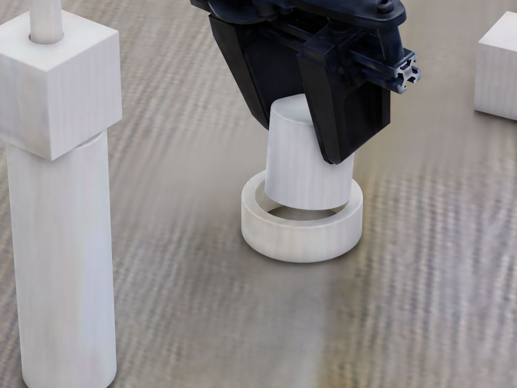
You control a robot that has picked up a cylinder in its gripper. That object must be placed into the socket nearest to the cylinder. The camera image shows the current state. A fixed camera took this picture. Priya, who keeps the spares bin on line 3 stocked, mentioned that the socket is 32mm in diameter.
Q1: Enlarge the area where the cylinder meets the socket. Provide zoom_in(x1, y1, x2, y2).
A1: zoom_in(180, 90, 390, 300)
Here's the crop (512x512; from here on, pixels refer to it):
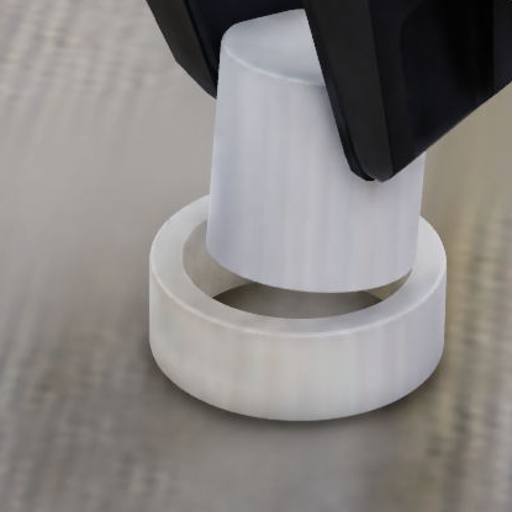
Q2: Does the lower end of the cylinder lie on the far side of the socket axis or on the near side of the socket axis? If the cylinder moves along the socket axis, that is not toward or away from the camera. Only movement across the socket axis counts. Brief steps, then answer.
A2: Lower end at (310, 251), socket at (298, 253)
Gap along the axis ≈ 4.5 mm
Pushed straight in, it lands at (310, 278)
Its miss has a component of 24.7 px to the near side
Scale that way ≈ 3.8 px/mm
Offset = 24.7 / 3.8 = 6.5 mm
Answer: Near side
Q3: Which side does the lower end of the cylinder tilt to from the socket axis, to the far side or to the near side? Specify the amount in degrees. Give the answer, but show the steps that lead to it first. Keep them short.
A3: If it were straight, the cylinder would be seen about 58° from end-on
It's seen about 67° from end-on
Its top leans 67 - 58 = 9° to the far side, so its lower end points to the near side
Answer: 9° to the near side
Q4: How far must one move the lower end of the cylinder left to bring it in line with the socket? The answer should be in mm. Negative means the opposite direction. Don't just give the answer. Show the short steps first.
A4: Lower end at (310, 251), socket at (298, 253)
Gap along the axis ≈ 4.5 mm
Pushed straight in, it lands at (310, 278)
Its miss has a component of 12.6 px right
Scale that way ≈ 7.13 px/mm
Offset = 12.6 / 7.13 = 1.8 mm
Answer: +1.8
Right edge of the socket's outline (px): (415, 255)
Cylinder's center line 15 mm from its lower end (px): (319, 151)
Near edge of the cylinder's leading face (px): (311, 293)
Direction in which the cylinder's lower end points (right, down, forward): [-0.07, 0.92, 0.39]
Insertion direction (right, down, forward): [0.00, 0.85, 0.53]
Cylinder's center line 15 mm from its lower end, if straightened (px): (312, 159)
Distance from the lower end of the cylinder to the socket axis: 6.7 mm
